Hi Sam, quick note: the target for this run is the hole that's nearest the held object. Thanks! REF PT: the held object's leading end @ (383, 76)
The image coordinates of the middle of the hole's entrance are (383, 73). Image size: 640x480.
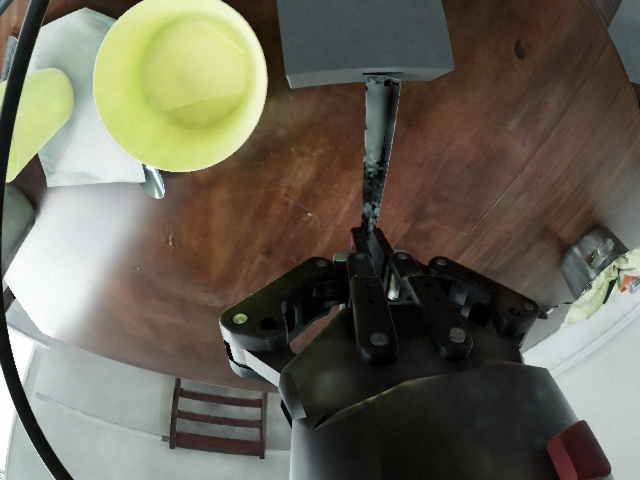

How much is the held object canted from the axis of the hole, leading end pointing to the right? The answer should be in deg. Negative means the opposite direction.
11
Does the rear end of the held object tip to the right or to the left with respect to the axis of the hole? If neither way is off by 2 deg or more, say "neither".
left
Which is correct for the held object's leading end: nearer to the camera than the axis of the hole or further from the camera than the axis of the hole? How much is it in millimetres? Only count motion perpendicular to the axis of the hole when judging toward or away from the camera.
Hard to tell from this view: probably between 2.0 mm nearer and 8.0 mm further. I'd look again from closer, or from another side.
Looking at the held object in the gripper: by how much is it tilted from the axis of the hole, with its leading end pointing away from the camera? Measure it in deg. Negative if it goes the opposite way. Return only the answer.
-8
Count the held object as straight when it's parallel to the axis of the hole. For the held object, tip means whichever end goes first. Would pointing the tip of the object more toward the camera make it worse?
Yes
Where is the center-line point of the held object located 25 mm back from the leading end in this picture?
(380, 123)
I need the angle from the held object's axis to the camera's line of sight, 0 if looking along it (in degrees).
86 deg
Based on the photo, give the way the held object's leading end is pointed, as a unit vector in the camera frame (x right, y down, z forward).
[0.03, -0.86, -0.50]
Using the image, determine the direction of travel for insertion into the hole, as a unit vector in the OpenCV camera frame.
[-0.12, -0.93, -0.34]
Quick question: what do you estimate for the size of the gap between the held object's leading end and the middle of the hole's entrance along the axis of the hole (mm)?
1.0 mm
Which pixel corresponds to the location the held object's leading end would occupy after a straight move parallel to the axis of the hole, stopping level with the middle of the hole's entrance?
(383, 74)
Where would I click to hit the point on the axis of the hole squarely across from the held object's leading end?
(383, 75)
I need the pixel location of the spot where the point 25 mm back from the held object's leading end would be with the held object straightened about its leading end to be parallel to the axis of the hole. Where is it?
(389, 123)
